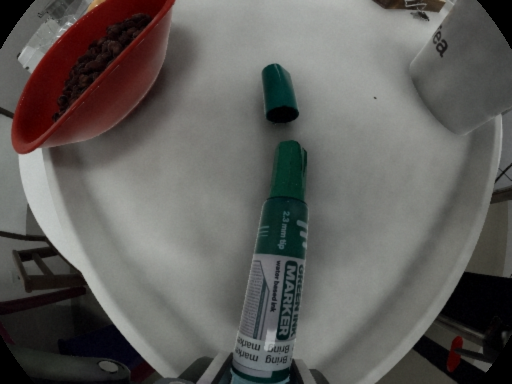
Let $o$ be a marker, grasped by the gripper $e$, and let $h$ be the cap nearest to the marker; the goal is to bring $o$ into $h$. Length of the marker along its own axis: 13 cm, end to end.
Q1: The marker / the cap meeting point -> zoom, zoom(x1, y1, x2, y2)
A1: zoom(200, 70, 400, 270)
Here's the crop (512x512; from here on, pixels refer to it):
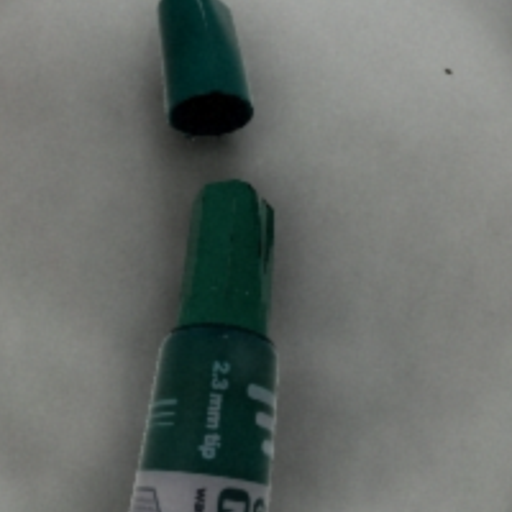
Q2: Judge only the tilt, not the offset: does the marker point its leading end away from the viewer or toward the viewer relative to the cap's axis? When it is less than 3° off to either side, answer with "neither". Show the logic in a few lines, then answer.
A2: If it were straight, the marker would be seen about 69° from end-on
It's seen about 54° from end-on
Its rear end leans 69 - 54 = 15° toward the viewer, so its leading end points away from the viewer
Final answer: Away
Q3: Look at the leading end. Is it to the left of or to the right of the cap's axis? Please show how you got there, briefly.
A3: Leading end at (234, 204), cap at (209, 115)
Gap along the axis ≈ 20.1 mm
Pushed straight in, it lands at (222, 115)
Its miss has a component of 12.3 px to the right
Scale that way ≈ 4.88 px/mm
Offset = 12.3 / 4.88 = 2.5 mm
Final answer: Right
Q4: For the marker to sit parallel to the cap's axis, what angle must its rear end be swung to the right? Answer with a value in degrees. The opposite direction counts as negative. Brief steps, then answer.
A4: Leading end at (234, 204)
50 mm back along its center line: (204, 474)
If it were straight, that would be at (257, 474)
The difference has a component of 49.9 px to the left
At about 6.04 px/mm, that's 49.9 / 6.04 = 8.3 mm
Its rear end leans asin(8.3 / 50) = 10° that way, so its leading end points to the right
Final answer: 10
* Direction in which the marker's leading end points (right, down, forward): [0.16, -0.91, 0.39]
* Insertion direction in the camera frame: [-0.06, -0.98, 0.18]
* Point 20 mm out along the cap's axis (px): (220, 205)
